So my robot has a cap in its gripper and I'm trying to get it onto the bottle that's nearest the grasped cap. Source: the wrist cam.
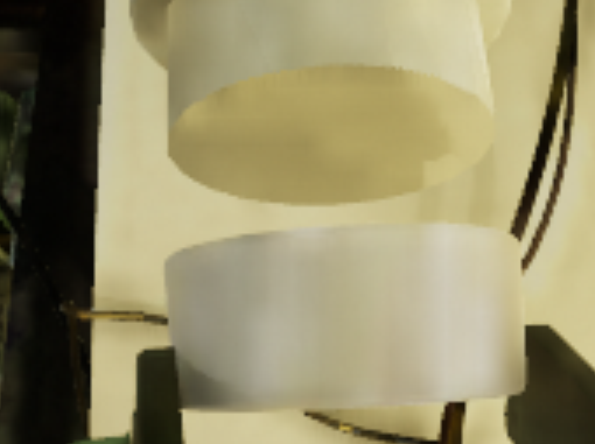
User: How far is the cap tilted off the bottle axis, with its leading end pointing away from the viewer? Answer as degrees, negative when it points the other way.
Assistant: -12
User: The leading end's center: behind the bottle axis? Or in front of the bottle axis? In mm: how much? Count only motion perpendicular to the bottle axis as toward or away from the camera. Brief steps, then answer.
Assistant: Leading end at (341, 248), bottle at (332, 146)
Gap along the axis ≈ 14.5 mm
Pushed straight on, it lands at (336, 171)
Its miss has a component of 26.1 px away from the viewer
Scale that way ≈ 2.34 px/mm
Offset = 26.1 / 2.34 = 11.2 mm
Final answer: Behind, 11.2 mm
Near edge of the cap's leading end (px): (340, 221)
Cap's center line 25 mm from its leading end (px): (349, 393)
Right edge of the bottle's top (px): (497, 137)
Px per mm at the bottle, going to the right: 6.0
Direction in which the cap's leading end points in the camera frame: [-0.05, -1.00, 0.04]
